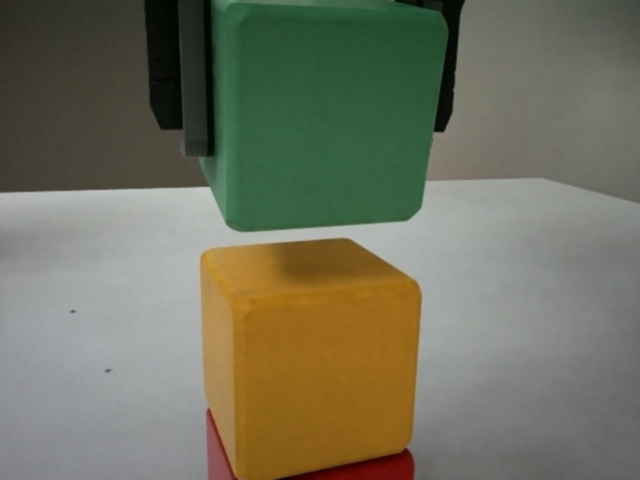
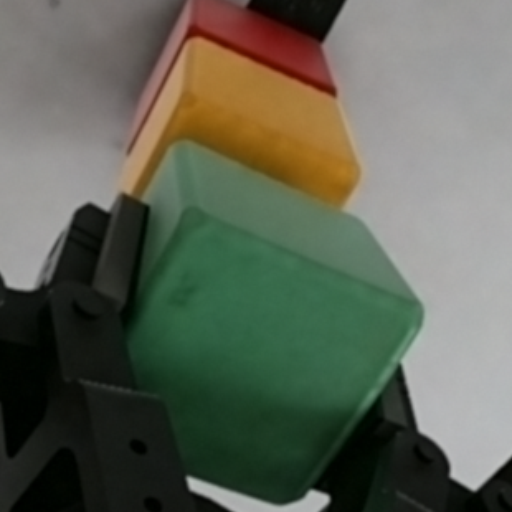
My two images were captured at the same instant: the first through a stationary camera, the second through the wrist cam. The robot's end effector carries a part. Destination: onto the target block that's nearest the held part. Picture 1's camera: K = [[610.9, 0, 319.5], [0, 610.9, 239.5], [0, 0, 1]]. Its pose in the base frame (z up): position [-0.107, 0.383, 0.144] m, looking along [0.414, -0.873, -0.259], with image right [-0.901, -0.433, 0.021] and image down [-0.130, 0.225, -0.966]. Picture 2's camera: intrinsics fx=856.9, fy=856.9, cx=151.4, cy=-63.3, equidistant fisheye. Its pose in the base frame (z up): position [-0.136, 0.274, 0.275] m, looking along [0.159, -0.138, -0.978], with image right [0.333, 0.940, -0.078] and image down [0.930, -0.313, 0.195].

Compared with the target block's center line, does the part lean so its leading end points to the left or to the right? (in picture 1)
Left
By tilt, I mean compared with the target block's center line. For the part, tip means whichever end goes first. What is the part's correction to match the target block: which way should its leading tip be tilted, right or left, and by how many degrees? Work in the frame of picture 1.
Right, 2.5 degrees
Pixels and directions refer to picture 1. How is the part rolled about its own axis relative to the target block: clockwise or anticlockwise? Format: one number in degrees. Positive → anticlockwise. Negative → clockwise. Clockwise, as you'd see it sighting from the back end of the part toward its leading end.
-2.1
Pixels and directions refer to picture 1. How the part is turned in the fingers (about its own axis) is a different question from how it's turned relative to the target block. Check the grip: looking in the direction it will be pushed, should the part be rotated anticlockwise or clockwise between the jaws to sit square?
It should be rotated clockwise between the jaws.
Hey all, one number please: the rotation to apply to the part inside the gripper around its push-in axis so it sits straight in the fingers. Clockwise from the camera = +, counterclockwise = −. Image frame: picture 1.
2.3°
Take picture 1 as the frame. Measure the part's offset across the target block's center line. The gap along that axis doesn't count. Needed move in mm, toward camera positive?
3.5 mm
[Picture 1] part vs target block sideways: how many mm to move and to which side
0.7 mm, right
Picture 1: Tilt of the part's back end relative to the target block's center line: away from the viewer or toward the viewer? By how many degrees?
10.4° toward
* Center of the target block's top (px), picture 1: (303, 263)
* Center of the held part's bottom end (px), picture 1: (301, 192)
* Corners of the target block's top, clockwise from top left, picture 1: (199, 246), (349, 235), (425, 282), (235, 302)
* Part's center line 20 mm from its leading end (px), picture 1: (305, 118)
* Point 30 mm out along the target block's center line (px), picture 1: (304, 150)
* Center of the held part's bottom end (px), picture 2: (222, 269)
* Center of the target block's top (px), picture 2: (231, 217)
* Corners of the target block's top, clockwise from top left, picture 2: (183, 96), (365, 174), (272, 321), (101, 253)
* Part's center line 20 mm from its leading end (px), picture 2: (231, 309)
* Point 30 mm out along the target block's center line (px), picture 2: (231, 288)
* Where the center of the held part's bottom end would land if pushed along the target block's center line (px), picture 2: (222, 228)
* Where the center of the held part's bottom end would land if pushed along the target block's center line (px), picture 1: (300, 259)
